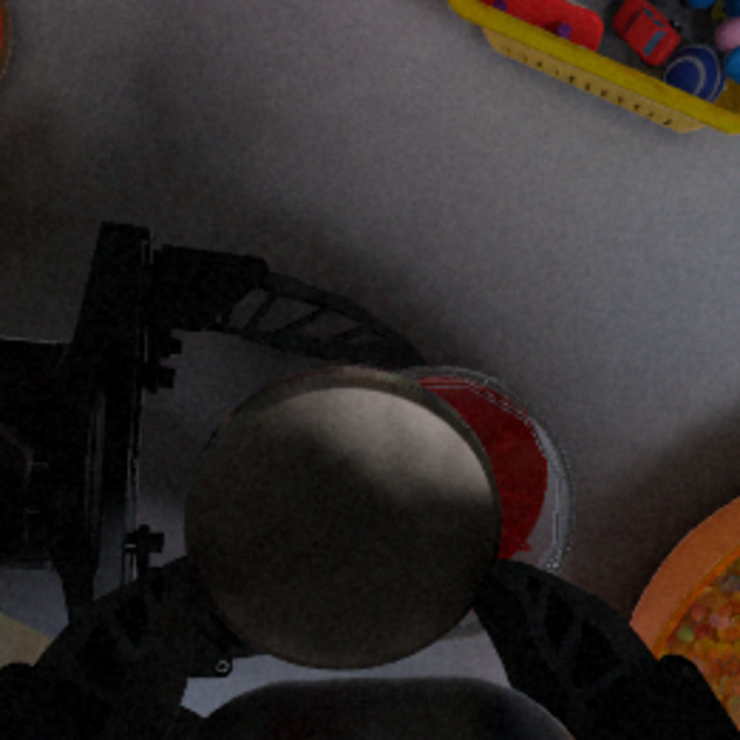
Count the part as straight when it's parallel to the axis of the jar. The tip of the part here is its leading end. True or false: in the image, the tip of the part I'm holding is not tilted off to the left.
False
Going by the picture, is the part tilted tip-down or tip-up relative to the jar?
tip-up
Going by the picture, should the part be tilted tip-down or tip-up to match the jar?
tip-down
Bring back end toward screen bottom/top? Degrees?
Toward screen top, 9°
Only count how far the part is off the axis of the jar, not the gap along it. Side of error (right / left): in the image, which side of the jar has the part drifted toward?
Left
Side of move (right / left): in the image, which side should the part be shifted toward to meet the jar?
Right
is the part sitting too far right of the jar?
no
